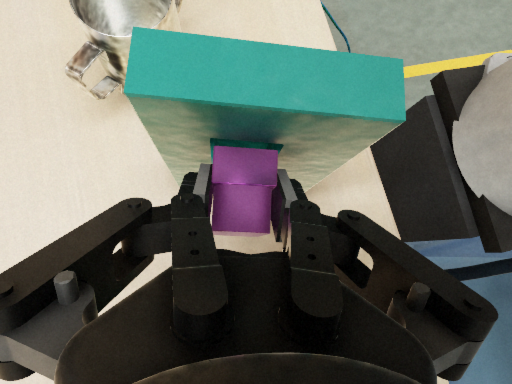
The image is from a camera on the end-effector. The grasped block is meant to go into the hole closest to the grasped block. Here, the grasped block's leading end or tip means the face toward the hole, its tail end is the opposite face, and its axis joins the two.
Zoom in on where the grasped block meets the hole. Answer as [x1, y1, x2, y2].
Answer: [160, 100, 340, 280]
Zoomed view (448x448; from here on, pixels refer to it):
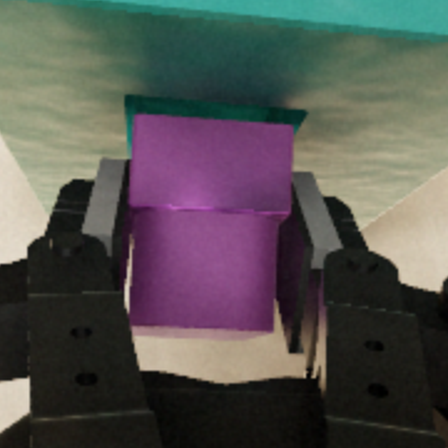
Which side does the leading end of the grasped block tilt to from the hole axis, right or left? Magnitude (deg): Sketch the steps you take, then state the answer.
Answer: Leading end at [203, 160]
30 mm back along its center line: [196, 292]
If it were straight, that would be at [195, 292]
The difference has a component of 1.6 px right
At about 4.55 px/mm, that's 1.6 / 4.55 = 0.4 mm
Its tail end leans asin(0.4 / 30) = 1° that way, so its leading end points left
Final answer: left, 1°
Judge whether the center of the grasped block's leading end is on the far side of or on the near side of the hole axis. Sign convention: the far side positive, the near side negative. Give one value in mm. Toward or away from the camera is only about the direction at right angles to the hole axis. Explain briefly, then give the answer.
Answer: Leading end at [203, 160], hole at [204, 152]
Gap along the axis ≈ 2.7 mm
Pushed straight in, it lands at [203, 149]
Its miss has a component of 3.5 px to the near side
Scale that way ≈ 1.26 px/mm
Offset = 3.5 / 1.26 = 2.8 mm
Final answer: -2.8
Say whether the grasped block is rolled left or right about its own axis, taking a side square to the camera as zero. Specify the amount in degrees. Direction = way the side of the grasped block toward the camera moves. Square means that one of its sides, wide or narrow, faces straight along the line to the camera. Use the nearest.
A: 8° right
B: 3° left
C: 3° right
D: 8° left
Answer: C
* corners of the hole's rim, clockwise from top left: [123, 93], [309, 110], [259, 192], [130, 182]
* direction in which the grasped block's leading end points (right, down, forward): [0.04, -0.98, 0.17]
